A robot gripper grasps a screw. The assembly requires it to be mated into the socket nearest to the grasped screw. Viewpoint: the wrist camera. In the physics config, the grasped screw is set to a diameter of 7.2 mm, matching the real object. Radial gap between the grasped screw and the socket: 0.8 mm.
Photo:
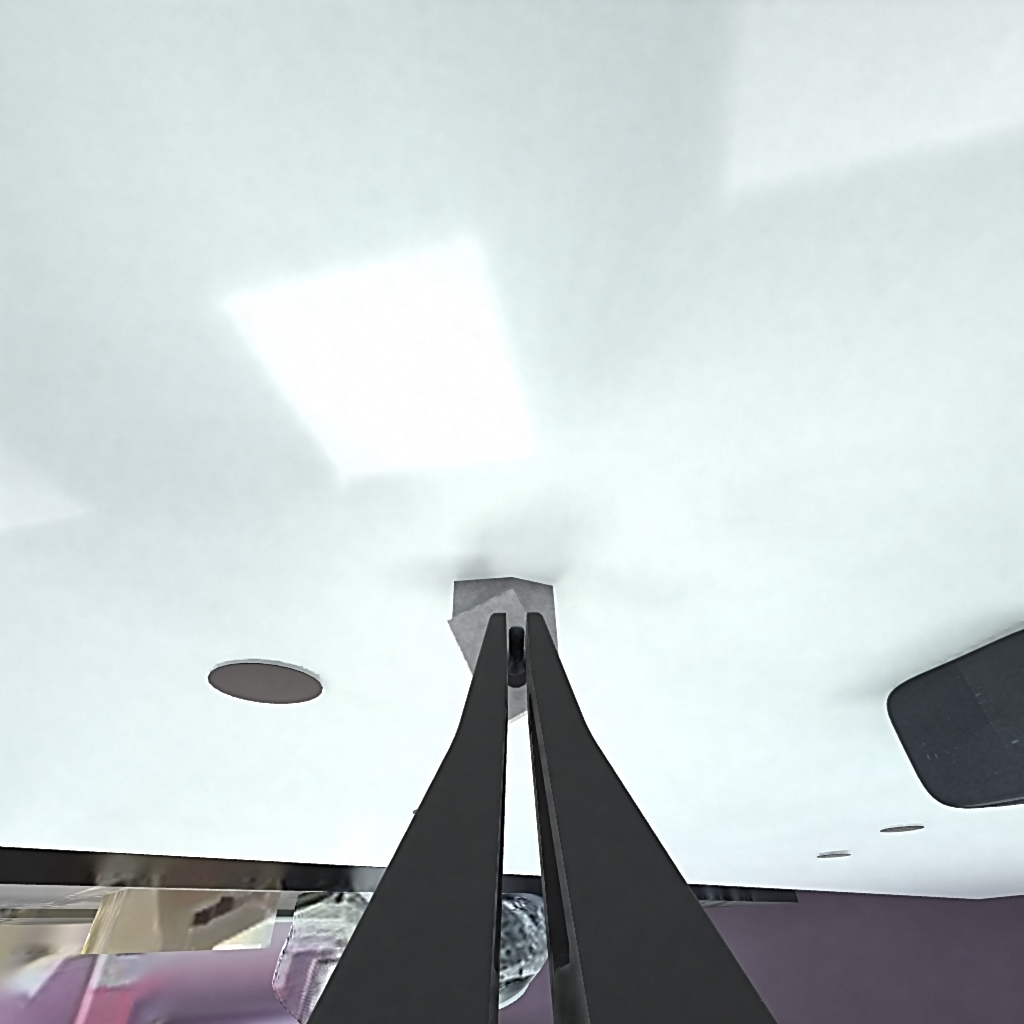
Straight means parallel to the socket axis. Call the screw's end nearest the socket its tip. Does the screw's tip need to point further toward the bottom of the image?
No
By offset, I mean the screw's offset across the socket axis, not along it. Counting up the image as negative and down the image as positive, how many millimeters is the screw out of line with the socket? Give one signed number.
+3.0 mm
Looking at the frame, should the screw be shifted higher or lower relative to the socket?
Higher
